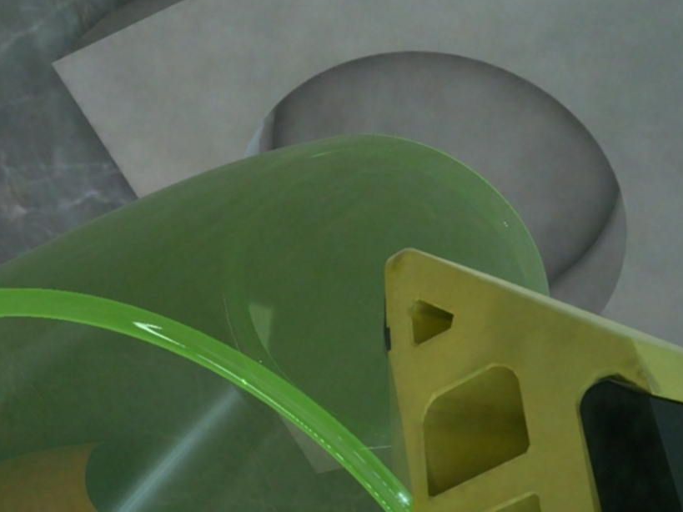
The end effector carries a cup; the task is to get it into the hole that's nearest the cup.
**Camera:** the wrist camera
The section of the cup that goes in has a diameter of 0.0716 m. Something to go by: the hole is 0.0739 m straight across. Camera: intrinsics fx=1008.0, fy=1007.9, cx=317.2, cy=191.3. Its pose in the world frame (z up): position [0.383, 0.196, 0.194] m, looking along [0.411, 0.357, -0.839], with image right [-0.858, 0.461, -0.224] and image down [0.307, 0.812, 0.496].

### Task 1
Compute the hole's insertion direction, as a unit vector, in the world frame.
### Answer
[0.00, 0.00, -1.00]

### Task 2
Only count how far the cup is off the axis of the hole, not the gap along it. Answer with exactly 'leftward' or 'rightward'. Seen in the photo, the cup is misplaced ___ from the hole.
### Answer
leftward

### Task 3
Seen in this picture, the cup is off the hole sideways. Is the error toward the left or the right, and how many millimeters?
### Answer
Toward the left, 4.4 mm

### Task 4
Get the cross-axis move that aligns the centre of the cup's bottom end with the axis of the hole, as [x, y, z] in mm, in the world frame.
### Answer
[-7.3, -2.1, 0.0]

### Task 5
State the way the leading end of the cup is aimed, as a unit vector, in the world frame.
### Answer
[-0.05, 0.21, -0.98]

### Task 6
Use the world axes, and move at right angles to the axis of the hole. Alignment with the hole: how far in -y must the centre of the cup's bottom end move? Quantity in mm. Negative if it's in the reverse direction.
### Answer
2.1

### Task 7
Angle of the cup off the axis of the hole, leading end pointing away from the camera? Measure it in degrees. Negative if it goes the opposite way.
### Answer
8

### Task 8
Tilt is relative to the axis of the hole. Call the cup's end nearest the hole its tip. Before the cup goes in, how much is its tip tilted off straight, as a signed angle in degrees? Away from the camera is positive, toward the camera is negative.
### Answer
+8°

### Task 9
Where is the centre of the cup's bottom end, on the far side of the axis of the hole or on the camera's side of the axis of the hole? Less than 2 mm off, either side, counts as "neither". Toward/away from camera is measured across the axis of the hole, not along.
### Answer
far side

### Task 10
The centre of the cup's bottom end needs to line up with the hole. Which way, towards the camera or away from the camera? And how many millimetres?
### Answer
towards, 6.2 mm

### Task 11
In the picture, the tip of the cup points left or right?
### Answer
right

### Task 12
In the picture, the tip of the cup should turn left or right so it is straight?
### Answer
left

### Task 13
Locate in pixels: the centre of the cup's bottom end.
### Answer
(381, 293)

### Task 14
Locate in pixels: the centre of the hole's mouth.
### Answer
(422, 233)

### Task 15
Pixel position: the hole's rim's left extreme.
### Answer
(237, 181)

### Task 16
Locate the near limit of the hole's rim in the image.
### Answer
(472, 58)

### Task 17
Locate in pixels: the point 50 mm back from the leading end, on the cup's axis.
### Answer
(270, 443)

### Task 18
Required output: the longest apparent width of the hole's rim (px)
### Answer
395 px

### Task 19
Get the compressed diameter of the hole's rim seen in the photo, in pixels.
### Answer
328 px

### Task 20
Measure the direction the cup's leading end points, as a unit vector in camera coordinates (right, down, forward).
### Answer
[0.36, -0.33, 0.87]

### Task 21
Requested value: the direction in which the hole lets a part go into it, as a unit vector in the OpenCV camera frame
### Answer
[0.22, -0.50, 0.84]

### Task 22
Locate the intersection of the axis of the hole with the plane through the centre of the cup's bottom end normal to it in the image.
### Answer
(412, 273)

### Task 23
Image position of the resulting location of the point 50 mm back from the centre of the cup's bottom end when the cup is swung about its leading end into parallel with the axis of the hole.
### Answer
(320, 500)

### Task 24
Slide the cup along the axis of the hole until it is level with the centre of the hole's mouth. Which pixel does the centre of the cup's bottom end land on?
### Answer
(393, 253)
